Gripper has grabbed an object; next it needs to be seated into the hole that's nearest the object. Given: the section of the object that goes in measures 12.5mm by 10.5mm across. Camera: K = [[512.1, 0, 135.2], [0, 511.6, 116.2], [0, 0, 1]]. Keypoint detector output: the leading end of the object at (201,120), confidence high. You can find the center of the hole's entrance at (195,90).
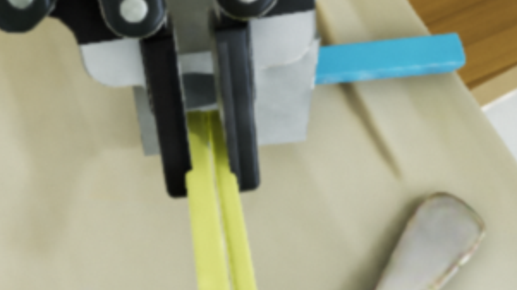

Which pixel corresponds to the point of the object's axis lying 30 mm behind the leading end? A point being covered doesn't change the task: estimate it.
(218,235)
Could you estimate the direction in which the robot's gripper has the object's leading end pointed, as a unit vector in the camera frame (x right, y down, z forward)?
[-0.03, -0.78, 0.63]
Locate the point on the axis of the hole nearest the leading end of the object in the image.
(203,140)
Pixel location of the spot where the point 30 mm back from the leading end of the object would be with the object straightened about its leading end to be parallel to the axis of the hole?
(217,225)
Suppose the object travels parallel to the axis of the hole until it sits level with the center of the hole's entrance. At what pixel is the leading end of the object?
(194,71)
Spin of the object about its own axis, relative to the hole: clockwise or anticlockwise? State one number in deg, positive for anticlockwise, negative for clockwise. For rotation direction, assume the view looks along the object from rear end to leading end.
2
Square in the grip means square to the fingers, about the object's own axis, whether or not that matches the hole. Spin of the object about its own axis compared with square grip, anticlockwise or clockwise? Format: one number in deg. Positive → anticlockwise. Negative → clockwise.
-1
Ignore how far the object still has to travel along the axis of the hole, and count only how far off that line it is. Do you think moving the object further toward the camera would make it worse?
Yes
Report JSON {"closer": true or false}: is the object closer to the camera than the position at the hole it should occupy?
{"closer": true}
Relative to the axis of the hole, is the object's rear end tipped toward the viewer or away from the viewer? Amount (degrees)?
away, 8°
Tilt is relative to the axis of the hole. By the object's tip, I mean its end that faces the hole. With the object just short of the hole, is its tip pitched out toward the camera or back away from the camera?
Out toward the camera
